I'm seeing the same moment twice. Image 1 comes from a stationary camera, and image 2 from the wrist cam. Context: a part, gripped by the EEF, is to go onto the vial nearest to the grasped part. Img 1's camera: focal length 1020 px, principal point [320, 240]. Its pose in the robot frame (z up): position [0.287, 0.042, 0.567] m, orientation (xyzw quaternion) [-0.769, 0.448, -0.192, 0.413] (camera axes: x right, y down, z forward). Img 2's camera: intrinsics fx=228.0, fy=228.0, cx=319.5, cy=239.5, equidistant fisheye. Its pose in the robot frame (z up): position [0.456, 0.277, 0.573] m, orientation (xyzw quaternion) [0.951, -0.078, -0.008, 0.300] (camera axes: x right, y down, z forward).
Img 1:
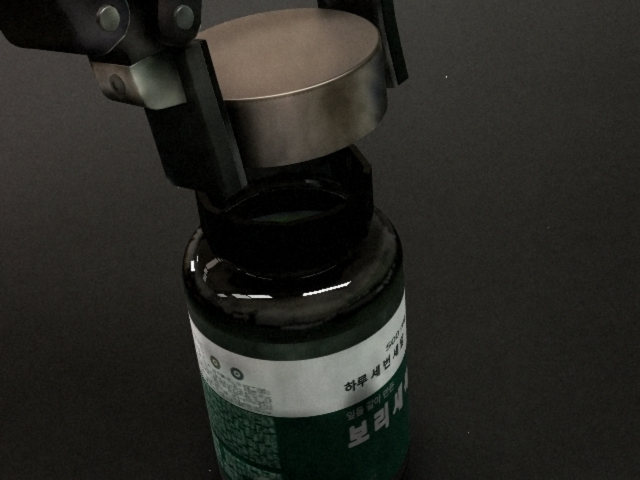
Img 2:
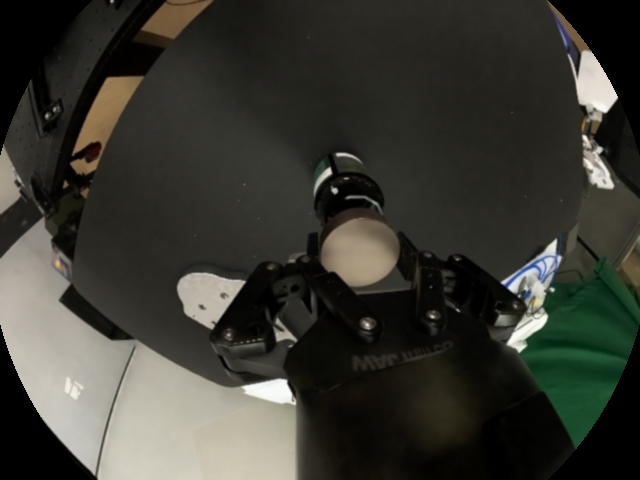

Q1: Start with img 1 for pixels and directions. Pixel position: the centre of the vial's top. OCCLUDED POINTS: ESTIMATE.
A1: [282, 175]
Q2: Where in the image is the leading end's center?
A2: [282, 115]
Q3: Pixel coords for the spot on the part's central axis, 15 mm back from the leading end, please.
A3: [272, 60]
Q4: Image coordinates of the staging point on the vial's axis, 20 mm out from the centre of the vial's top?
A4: [275, 109]
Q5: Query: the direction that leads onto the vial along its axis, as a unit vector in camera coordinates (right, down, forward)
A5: [0.08, 0.81, 0.59]
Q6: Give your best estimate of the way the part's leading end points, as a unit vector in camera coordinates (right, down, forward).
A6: [0.14, 0.83, 0.54]
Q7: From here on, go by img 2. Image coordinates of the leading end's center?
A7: [356, 242]
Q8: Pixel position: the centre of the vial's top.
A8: [355, 223]
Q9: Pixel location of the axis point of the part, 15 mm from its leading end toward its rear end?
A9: [360, 253]
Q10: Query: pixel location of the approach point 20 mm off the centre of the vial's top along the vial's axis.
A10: [359, 237]
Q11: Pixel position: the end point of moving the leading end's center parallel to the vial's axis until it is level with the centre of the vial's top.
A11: [352, 227]
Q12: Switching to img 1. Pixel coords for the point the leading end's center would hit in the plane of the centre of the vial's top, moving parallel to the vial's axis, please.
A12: [289, 182]
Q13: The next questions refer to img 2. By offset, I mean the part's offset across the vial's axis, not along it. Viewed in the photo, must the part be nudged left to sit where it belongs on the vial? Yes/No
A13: No
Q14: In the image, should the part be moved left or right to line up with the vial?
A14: Right
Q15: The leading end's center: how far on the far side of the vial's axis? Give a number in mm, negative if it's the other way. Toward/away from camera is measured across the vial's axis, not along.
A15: 3.3
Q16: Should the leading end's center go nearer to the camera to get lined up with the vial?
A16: Yes
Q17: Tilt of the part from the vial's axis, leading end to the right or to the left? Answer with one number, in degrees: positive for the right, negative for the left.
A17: -1
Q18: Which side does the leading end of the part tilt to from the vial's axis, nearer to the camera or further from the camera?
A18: Further
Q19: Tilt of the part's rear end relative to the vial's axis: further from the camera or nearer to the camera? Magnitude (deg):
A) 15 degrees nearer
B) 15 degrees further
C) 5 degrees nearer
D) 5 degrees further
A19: C
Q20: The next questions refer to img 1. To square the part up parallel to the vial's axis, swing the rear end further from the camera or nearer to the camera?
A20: Nearer
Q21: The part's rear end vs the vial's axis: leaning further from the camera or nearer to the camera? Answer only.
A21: Further
